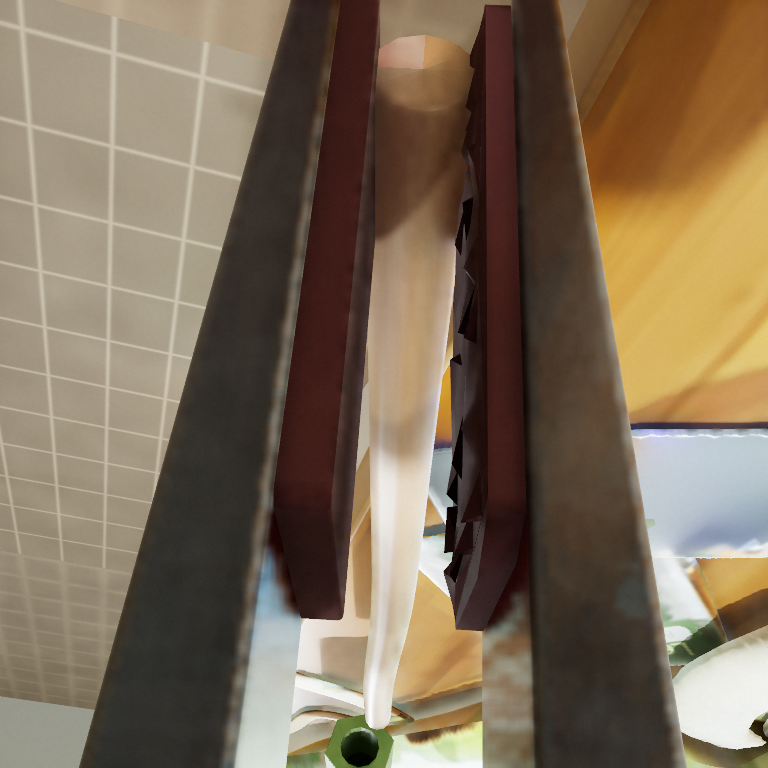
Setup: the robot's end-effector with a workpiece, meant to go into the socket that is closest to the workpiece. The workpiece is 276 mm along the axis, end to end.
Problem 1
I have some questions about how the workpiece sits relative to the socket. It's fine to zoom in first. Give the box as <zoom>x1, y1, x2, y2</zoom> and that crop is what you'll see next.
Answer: <zoom>290, 638, 420, 768</zoom>
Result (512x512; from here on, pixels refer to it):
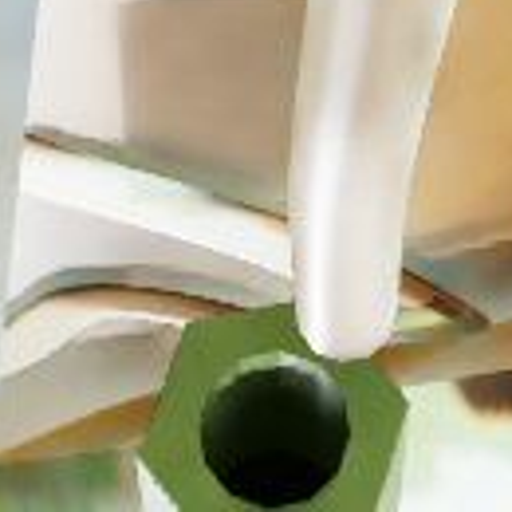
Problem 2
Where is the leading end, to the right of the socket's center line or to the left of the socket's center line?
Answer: right
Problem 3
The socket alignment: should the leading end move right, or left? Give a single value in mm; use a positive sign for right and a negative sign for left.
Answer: -6.3
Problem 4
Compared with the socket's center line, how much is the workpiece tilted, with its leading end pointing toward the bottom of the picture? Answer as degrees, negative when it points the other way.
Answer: -6
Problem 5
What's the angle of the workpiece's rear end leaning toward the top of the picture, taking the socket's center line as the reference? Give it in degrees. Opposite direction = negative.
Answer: -6
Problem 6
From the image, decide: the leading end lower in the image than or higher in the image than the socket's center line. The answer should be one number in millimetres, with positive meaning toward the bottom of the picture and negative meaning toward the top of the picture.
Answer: -4.7
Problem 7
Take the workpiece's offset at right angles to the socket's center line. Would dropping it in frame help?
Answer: Yes
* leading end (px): (345, 307)
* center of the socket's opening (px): (274, 429)
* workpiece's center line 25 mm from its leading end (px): (349, 252)
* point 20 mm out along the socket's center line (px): (274, 371)
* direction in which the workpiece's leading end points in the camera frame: [-0.02, 0.51, 0.86]
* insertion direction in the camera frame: [-0.02, 0.59, 0.80]
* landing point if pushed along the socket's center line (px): (342, 377)
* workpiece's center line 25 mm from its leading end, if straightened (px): (350, 221)
